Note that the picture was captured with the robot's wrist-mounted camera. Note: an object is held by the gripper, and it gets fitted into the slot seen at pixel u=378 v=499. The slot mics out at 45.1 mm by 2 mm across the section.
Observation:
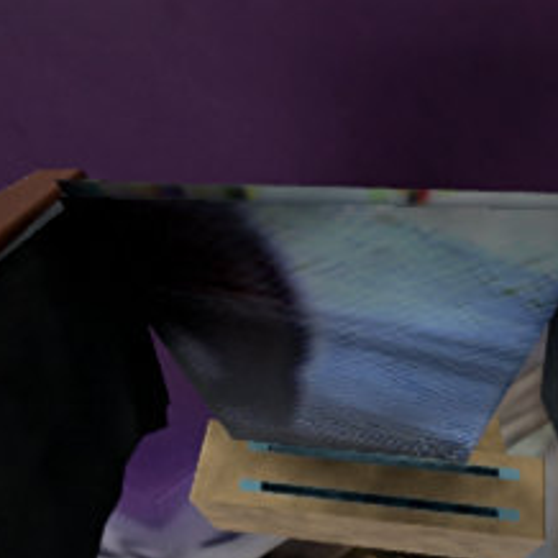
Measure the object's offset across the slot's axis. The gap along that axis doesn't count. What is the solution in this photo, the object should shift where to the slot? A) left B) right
B

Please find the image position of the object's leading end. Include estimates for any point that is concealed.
(350, 449)

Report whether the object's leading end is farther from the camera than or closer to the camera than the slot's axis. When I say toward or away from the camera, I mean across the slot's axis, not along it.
Farther

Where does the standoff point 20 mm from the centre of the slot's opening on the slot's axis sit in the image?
(381, 470)

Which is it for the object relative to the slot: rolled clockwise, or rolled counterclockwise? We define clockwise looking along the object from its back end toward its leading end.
Counterclockwise

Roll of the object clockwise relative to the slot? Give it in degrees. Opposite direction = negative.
-2

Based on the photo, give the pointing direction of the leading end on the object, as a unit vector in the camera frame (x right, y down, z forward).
[-0.05, 0.41, 0.91]

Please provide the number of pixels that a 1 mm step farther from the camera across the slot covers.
5.4

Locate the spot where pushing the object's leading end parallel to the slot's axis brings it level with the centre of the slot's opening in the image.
(350, 454)

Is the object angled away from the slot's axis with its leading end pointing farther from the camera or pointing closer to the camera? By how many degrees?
Farther, 6°

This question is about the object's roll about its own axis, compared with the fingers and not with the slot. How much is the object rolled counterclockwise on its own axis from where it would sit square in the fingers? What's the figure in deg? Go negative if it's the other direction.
-7

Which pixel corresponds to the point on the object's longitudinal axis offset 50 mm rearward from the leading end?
(345, 362)
